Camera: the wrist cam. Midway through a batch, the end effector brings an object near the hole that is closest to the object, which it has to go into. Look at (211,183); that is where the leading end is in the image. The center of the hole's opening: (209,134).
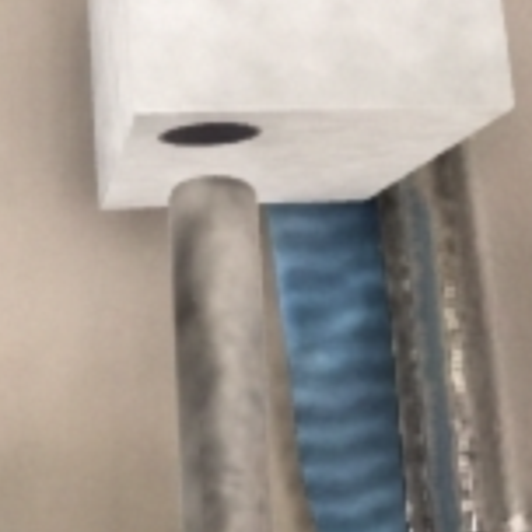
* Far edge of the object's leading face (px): (212,194)
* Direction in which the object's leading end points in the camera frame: [-0.06, -0.99, 0.11]
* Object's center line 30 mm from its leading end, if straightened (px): (229,447)
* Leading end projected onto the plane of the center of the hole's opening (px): (207,118)
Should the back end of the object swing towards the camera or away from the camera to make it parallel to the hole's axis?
Away
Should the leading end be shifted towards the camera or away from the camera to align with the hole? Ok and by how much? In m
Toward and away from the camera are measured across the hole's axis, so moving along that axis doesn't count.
Away, 0.0082 m
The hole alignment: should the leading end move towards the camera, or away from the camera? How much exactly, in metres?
Away, 0.0082 m
